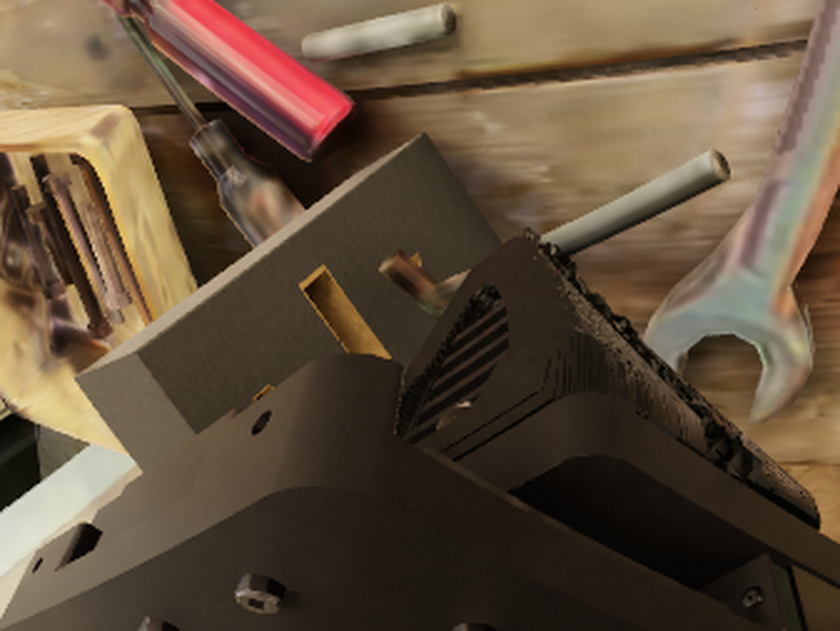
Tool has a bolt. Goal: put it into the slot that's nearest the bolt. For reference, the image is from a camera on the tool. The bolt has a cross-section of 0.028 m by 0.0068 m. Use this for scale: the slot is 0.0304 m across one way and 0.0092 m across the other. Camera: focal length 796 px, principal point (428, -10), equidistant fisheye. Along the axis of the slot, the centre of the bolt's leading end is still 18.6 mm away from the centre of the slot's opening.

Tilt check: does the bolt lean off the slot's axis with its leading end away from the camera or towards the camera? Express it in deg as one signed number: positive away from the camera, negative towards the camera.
7
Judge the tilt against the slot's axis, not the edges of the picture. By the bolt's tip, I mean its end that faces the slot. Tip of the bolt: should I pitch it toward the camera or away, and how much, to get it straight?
Toward, 7°
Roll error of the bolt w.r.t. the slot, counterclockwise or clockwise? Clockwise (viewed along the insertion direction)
Counterclockwise
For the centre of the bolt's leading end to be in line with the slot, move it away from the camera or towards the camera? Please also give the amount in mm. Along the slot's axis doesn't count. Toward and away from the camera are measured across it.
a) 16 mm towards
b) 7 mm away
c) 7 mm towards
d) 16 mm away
c
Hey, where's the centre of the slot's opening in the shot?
(351, 331)
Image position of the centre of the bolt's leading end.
(426, 302)
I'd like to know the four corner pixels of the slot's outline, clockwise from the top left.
(302, 289), (325, 269), (398, 369), (379, 391)
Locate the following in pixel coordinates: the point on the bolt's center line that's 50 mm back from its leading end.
(588, 230)
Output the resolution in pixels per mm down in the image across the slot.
4.2
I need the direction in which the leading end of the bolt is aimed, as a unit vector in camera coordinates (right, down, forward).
[-0.59, 0.52, 0.61]
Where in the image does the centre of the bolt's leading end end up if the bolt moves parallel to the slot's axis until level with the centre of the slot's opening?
(373, 323)
